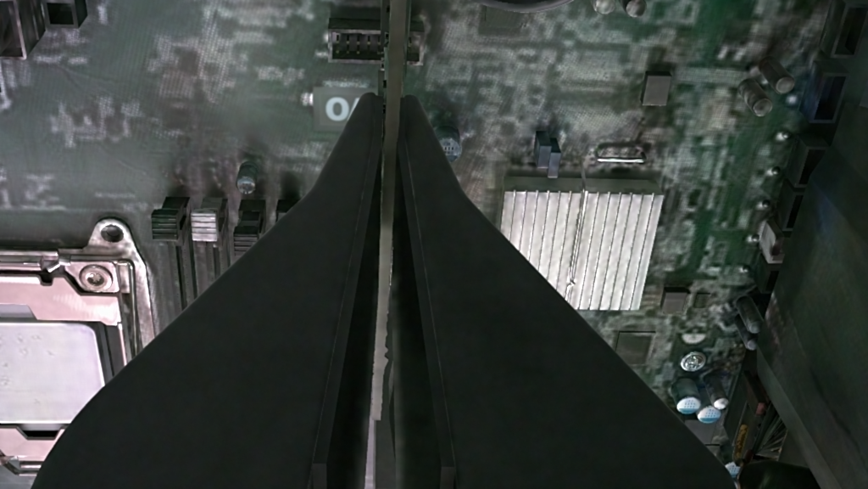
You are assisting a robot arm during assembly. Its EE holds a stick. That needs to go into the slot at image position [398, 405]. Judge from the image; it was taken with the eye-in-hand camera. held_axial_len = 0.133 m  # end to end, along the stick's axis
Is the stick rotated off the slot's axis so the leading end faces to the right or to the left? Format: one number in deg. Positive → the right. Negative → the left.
-1
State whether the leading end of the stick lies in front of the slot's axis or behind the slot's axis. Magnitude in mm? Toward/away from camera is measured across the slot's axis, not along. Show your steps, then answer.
Leading end at [376, 348], slot at [398, 405]
Gap along the axis ≈ 16.1 mm
Pushed straight in, it lands at [374, 409]
Its miss has a component of 5.3 px toward the viewer
Scale that way ≈ 3.39 px/mm
Offset = 5.3 / 3.39 = 1.6 mm
=> in front, 1.6 mm
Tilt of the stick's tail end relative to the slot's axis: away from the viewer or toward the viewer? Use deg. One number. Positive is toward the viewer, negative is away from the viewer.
+19
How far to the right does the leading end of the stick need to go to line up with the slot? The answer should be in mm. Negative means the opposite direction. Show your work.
Leading end at [376, 348], slot at [398, 405]
Gap along the axis ≈ 16.1 mm
Pushed straight in, it lands at [374, 409]
Its miss has a component of 23.3 px to the left
Scale that way ≈ 4.87 px/mm
Offset = 23.3 / 4.87 = 4.8 mm
=> +4.8
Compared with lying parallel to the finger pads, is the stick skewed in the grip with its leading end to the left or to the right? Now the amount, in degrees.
left, 1°
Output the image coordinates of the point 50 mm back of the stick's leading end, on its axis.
[385, 180]
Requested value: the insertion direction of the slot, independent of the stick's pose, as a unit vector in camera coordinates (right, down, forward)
[-0.06, 0.83, 0.55]
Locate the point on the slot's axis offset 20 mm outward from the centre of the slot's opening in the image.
[402, 329]
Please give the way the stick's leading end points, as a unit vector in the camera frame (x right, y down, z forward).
[-0.07, 0.60, 0.79]
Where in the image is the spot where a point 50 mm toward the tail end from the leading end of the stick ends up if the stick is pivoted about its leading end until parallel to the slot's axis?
[385, 116]
